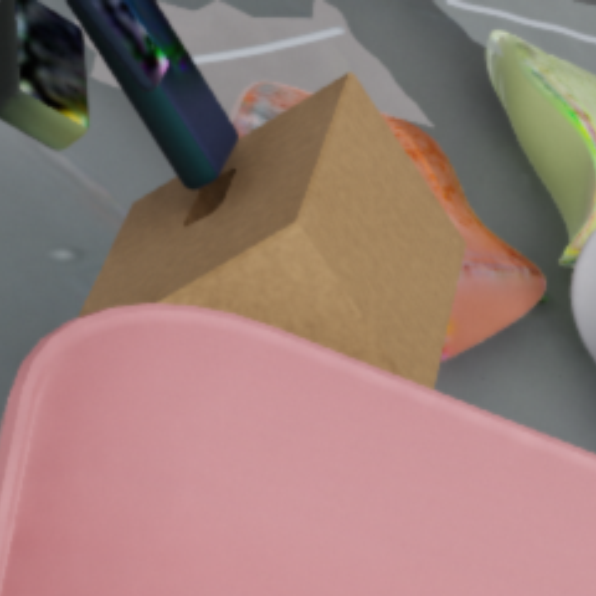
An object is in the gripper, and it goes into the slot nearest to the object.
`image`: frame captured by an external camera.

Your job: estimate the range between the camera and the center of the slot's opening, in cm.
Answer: 40.5 cm

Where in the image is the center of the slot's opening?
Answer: (209,198)

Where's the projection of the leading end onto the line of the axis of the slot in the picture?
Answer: (197,180)

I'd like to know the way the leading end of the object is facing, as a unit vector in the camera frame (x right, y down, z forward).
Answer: [0.52, 0.76, 0.39]

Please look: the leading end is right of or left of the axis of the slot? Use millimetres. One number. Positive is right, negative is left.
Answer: 3.1

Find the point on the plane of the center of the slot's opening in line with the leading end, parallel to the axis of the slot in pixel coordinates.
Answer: (228,186)

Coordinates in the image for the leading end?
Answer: (216,168)

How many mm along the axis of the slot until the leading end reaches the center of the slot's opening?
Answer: 3.0 mm

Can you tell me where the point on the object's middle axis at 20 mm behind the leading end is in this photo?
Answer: (139,45)

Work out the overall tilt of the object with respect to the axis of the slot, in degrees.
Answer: 3°
